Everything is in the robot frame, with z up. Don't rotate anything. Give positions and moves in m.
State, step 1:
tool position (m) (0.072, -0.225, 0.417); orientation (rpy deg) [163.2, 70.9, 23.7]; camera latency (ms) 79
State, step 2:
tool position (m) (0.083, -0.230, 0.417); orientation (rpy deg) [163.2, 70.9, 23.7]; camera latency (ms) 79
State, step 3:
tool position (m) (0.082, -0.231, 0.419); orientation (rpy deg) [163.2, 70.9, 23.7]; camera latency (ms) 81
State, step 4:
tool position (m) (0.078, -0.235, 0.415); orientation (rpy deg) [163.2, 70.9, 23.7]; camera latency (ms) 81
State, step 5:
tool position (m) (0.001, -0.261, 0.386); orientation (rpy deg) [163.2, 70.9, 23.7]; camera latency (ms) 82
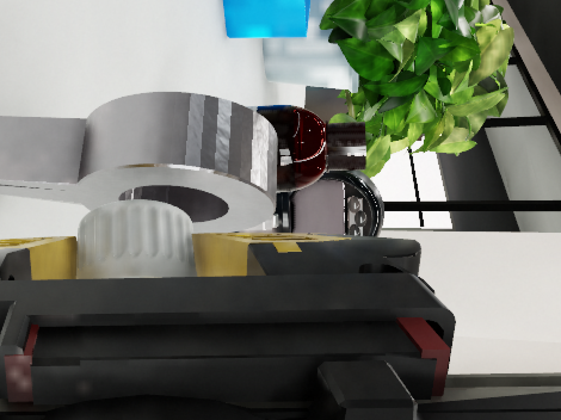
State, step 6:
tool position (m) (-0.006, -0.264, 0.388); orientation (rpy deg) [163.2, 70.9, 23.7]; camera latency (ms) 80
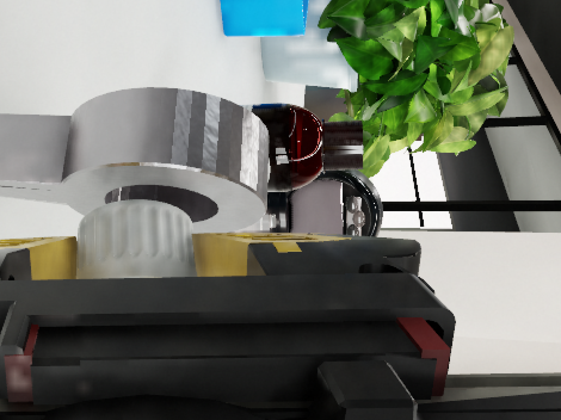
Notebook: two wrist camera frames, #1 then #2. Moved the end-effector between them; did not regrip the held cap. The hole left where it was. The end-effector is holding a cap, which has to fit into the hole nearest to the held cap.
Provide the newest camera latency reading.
80 ms
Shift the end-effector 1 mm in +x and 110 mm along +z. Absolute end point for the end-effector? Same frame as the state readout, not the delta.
(-0.005, -0.264, 0.498)
